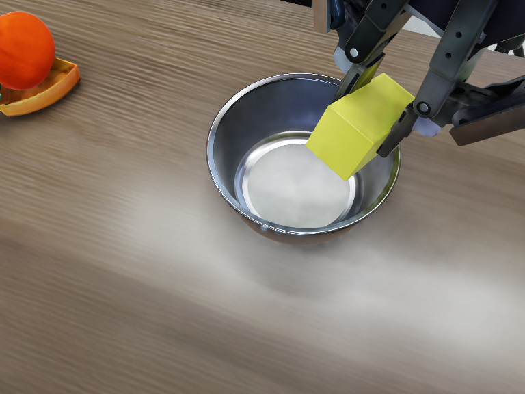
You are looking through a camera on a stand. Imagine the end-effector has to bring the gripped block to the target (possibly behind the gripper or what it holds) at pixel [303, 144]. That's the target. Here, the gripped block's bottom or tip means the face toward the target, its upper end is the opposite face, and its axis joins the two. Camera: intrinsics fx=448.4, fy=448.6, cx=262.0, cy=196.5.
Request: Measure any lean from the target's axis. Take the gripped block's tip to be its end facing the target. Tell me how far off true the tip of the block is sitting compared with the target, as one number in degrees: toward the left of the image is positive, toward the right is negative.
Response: 18°
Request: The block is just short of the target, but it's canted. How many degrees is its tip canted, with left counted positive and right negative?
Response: +18°
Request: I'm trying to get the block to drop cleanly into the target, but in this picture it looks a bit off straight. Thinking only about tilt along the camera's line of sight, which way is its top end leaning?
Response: Away from the camera
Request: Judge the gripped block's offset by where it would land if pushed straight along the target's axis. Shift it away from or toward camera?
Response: Away
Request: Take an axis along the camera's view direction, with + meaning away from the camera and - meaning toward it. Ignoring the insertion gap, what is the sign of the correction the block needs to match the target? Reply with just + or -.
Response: +
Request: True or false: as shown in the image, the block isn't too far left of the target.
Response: True
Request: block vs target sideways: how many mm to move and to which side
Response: 28 mm, left
